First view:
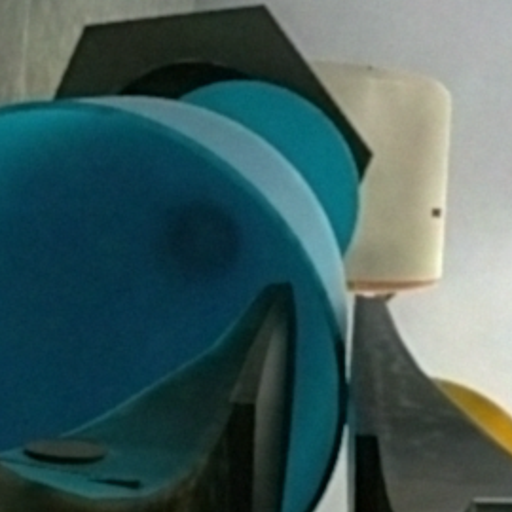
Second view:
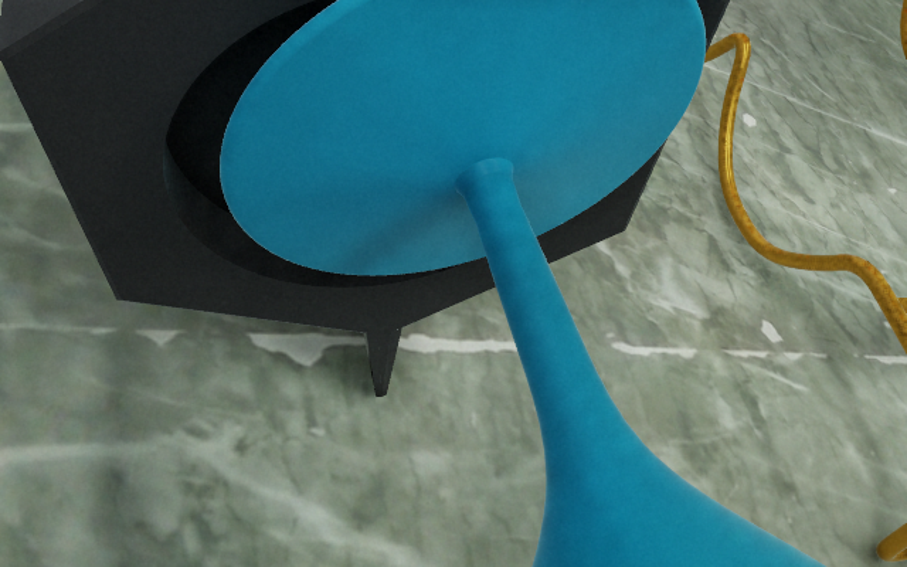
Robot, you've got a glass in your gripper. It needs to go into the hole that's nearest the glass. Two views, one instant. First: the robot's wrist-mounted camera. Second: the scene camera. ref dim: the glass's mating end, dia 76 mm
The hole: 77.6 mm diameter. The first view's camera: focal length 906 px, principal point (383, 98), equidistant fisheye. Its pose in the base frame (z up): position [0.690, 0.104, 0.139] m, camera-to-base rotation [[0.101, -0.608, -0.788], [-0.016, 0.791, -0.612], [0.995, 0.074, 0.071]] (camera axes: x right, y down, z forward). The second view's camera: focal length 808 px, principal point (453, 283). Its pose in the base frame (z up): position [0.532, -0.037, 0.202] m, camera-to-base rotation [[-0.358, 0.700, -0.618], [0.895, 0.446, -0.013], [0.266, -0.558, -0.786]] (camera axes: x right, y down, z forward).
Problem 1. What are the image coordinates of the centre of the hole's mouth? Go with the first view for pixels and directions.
(188, 174)
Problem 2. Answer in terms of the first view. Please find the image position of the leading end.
(242, 198)
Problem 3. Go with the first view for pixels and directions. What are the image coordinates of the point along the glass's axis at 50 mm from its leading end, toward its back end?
(212, 229)
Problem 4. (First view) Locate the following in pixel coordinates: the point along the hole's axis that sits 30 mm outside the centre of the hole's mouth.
(175, 178)
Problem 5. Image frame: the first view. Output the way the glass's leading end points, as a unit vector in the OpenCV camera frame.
[0.01, -0.06, 1.00]
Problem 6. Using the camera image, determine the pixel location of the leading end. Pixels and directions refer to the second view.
(468, 137)
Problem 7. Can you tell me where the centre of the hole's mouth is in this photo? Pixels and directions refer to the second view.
(392, 167)
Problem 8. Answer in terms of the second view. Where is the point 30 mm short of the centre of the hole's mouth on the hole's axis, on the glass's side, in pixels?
(426, 308)
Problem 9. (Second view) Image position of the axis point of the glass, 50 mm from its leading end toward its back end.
(585, 438)
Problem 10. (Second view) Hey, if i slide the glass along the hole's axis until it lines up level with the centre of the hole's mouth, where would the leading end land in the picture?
(452, 86)
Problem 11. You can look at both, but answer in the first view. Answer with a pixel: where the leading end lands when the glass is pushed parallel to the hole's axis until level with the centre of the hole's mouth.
(245, 196)
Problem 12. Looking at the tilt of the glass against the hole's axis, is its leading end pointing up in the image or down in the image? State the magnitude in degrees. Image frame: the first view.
up, 6°
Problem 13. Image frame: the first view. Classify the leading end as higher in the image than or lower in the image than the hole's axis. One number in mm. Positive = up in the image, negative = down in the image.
-7
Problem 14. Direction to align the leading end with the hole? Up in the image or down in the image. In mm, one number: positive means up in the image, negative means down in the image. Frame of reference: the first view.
7
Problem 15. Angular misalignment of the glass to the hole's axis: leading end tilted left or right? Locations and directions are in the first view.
right
